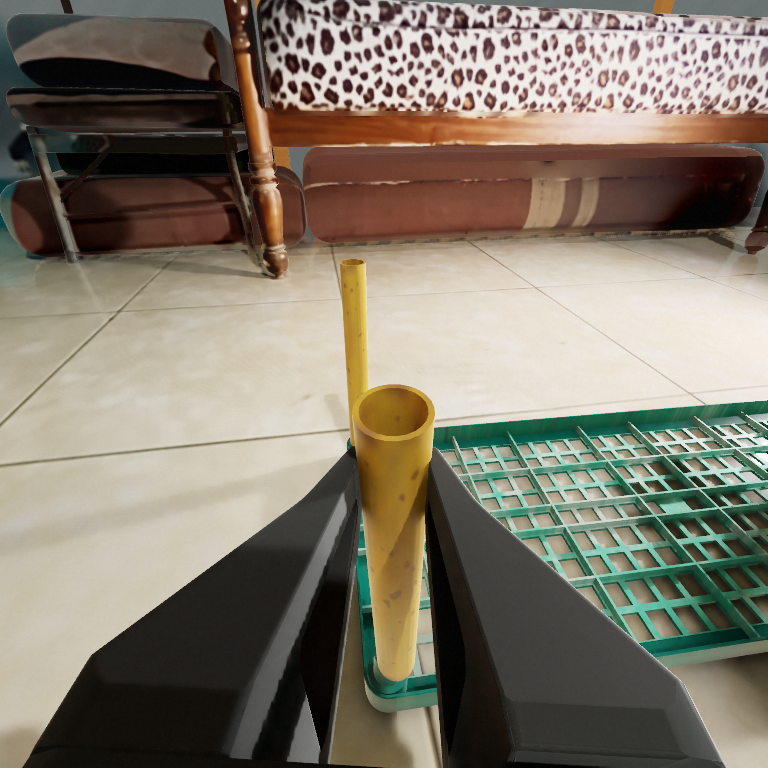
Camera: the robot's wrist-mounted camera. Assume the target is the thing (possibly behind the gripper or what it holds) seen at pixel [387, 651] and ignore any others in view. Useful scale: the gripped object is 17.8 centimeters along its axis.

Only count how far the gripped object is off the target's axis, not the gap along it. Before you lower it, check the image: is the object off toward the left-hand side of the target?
No
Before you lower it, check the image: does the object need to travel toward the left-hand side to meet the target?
Yes
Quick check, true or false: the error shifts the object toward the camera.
True
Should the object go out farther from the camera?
Yes
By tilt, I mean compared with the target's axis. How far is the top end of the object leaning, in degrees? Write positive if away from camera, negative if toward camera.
-7°
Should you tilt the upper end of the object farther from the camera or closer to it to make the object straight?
farther
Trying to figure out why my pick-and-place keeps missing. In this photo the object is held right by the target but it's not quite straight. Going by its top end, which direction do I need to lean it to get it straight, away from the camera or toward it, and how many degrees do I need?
Away from the camera, 7°
